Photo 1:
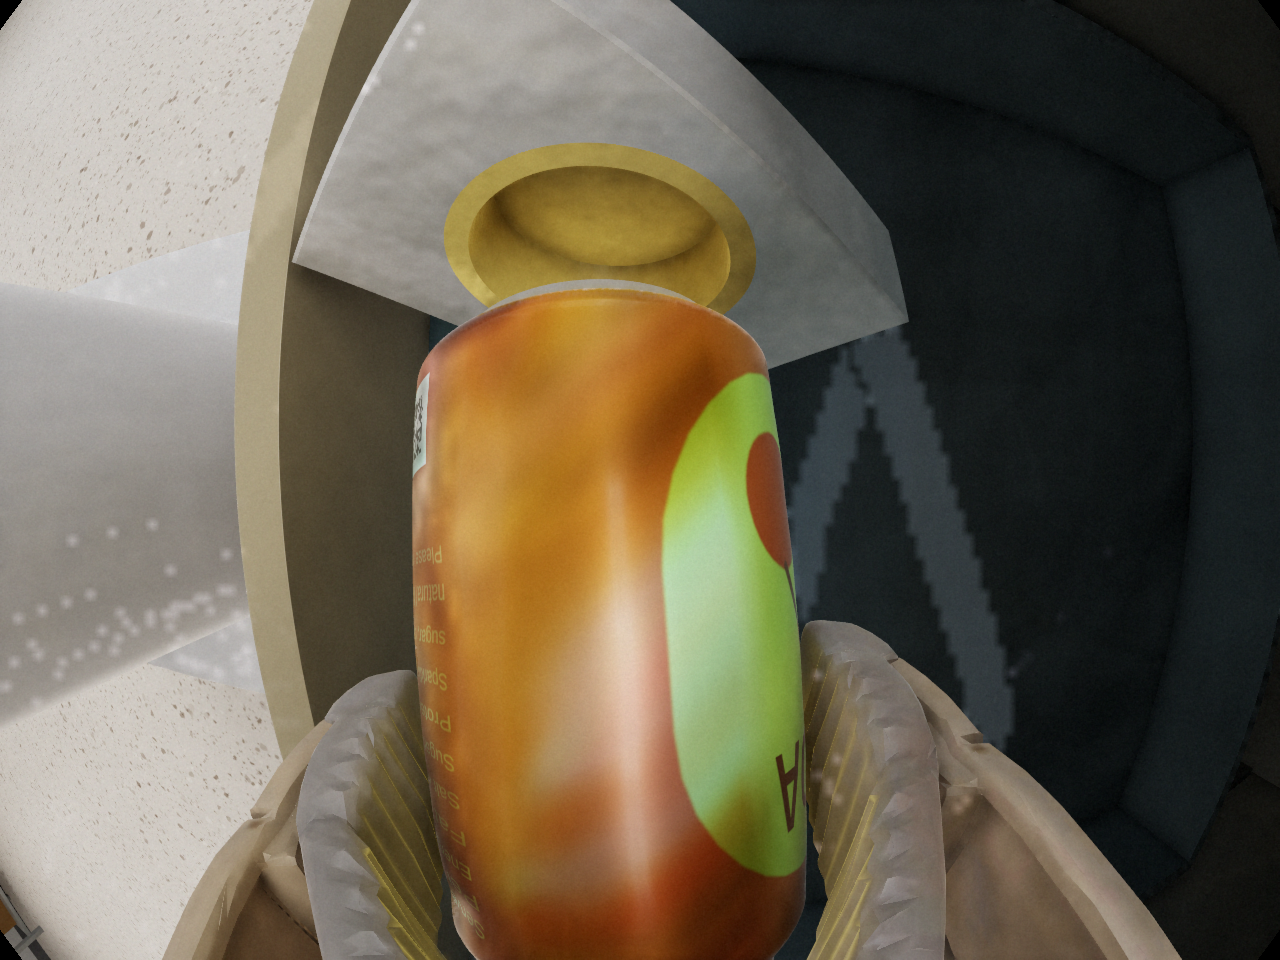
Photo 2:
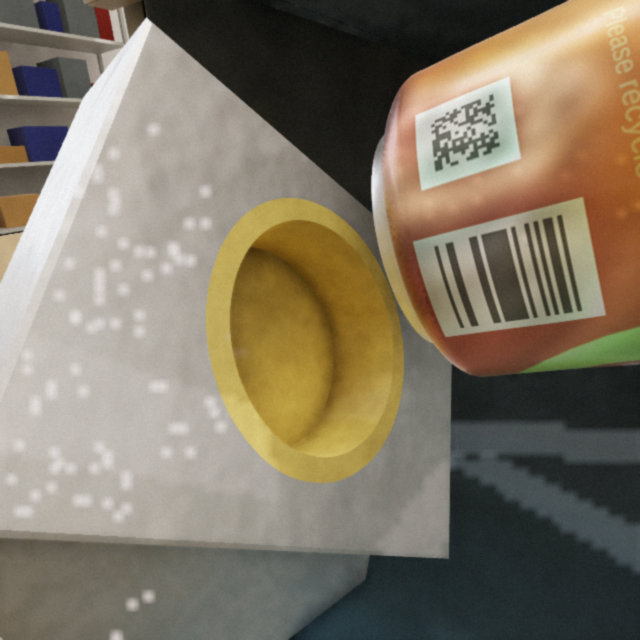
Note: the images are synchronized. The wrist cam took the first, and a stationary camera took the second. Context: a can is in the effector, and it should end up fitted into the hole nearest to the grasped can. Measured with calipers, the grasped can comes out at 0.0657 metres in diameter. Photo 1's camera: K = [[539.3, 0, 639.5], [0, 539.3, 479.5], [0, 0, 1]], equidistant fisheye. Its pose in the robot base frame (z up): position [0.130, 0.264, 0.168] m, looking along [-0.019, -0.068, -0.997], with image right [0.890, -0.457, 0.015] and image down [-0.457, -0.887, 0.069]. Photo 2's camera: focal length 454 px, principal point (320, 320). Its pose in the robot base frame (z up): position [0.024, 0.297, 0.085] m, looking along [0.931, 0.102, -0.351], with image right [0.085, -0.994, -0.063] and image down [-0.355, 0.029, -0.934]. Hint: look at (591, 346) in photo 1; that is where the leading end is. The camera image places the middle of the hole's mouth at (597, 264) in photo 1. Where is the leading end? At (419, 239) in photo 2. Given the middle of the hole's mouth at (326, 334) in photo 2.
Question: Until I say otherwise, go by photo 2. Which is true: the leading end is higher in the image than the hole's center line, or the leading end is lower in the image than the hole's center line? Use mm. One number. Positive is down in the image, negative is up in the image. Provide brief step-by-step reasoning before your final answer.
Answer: Leading end at (419, 239), hole at (326, 334)
Gap along the axis ≈ 34.7 mm
Pushed straight in, it lands at (311, 275)
Its miss has a component of 61.4 px up in the image
Scale that way ≈ 3.53 px/mm
Offset = 61.4 / 3.53 = 17.4 mm
Final answer: -17.4
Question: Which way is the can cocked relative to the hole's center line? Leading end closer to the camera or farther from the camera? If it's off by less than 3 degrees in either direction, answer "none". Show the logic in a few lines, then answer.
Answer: If it were straight, the can would be seen about 63° from end-on
It's seen about 71° from end-on
Its tail end leans 71 - 63 = 8° farther from the camera, so its leading end points closer to the camera
Final answer: Closer
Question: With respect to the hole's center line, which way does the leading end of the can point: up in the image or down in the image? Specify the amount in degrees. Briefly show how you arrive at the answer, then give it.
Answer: Leading end at (419, 239)
30 mm back along its center line: (562, 201)
If it were straight, that would be at (557, 193)
The difference has a component of 7.8 px down in the image
At about 5.19 px/mm, that's 7.8 / 5.19 = 1.5 mm
Its tail end leans asin(1.5 / 30) = 3° that way, so its leading end points up in the image
Final answer: 3 degrees up
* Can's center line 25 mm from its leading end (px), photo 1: (596, 470)
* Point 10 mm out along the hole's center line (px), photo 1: (593, 295)
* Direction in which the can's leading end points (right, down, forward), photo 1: [-0.07, -0.97, 0.21]
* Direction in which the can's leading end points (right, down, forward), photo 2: [-0.83, 0.15, 0.54]
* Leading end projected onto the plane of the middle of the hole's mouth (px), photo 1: (607, 218)
